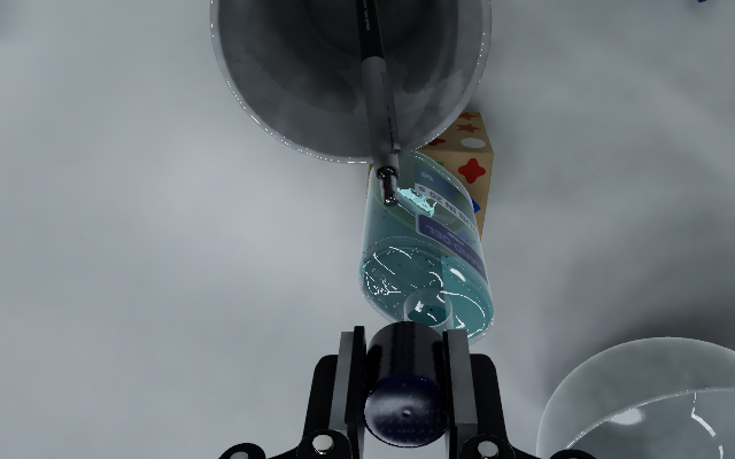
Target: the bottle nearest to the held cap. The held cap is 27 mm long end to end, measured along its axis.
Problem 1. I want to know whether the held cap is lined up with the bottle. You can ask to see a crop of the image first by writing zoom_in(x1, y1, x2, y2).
zoom_in(280, 239, 500, 459)
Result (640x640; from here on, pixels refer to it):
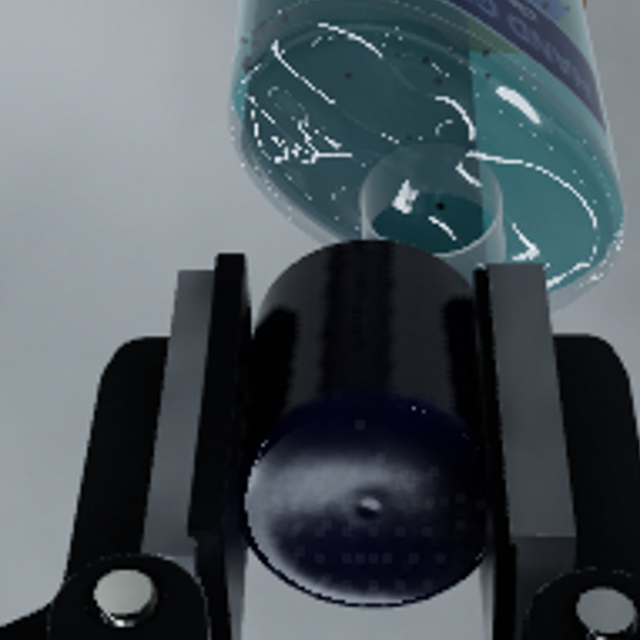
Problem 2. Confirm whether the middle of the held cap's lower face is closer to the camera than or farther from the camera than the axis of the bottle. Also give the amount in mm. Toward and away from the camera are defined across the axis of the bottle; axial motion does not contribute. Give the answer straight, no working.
farther, 3.3 mm
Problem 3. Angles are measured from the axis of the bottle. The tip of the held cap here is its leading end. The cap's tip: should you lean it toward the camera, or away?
toward
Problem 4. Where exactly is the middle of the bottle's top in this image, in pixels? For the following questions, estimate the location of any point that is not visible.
[429, 200]
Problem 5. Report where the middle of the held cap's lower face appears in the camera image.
[371, 336]
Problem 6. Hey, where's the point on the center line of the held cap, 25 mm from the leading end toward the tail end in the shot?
[369, 498]
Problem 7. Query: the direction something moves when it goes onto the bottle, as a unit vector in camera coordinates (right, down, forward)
[0.05, -0.48, 0.88]
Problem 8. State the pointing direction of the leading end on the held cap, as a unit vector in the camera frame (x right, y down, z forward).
[0.07, -0.41, 0.91]
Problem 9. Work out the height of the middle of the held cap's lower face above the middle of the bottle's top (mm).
19.1 mm
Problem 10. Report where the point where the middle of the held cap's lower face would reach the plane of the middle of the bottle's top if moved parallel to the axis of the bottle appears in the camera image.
[371, 225]
